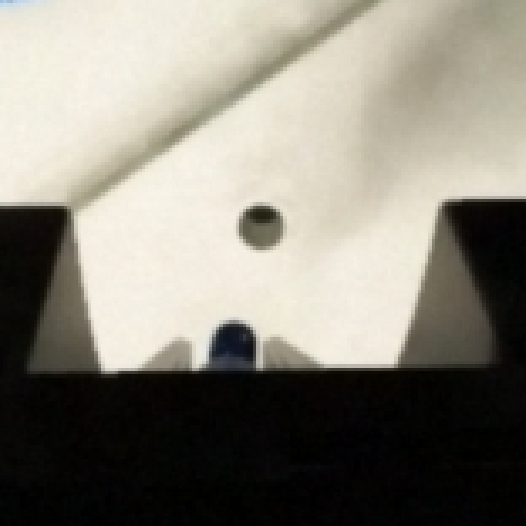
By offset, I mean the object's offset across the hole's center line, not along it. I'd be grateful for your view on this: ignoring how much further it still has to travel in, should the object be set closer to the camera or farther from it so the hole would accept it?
closer
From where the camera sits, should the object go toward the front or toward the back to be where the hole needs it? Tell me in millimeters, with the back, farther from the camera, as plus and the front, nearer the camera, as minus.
-13.7 mm
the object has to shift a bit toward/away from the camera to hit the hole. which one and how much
toward, 13.7 mm
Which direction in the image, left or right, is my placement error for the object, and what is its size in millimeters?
Left, 3.7 mm
